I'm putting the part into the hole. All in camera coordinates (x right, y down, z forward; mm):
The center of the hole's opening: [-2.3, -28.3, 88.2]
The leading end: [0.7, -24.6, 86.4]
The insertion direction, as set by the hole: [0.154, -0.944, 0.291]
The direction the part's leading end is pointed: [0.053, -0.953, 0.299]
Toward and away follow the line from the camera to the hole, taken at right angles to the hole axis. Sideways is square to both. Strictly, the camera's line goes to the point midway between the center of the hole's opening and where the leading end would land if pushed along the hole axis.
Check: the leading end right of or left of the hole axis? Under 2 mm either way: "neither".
right
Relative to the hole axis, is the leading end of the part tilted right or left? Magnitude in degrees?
left, 6°
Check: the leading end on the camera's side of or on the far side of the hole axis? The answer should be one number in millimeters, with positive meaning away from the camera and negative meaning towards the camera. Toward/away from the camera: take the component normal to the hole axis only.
-1
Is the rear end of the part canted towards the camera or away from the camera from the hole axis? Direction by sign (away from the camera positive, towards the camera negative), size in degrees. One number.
-1
